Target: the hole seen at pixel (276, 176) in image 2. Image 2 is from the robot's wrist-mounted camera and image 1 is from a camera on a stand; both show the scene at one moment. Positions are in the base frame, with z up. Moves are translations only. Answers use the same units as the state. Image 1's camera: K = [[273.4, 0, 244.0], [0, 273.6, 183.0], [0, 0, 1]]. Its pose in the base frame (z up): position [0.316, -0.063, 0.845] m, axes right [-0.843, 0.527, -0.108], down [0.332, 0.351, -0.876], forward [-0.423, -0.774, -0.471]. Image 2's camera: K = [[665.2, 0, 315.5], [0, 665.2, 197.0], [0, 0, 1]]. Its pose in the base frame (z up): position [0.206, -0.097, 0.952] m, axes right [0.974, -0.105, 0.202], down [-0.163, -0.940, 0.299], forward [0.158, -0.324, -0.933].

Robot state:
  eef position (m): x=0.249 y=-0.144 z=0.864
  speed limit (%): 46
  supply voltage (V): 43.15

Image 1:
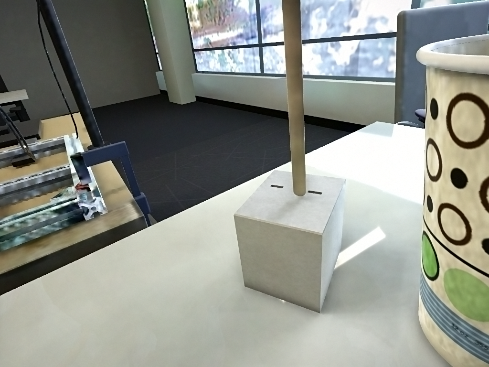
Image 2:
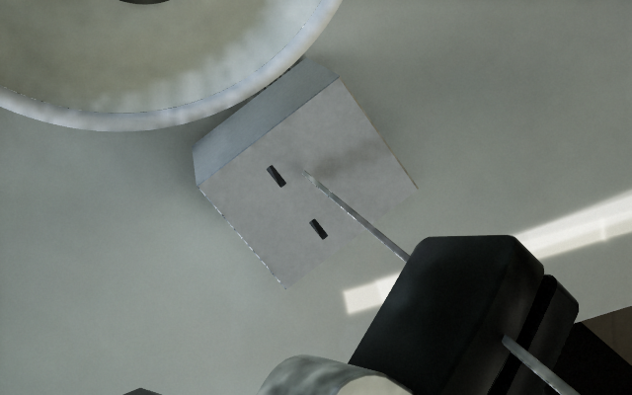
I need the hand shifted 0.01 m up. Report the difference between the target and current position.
x=0.000 y=0.000 z=0.010
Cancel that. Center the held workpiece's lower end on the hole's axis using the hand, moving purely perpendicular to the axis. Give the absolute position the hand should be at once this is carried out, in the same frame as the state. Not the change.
x=0.240 y=-0.143 z=0.864
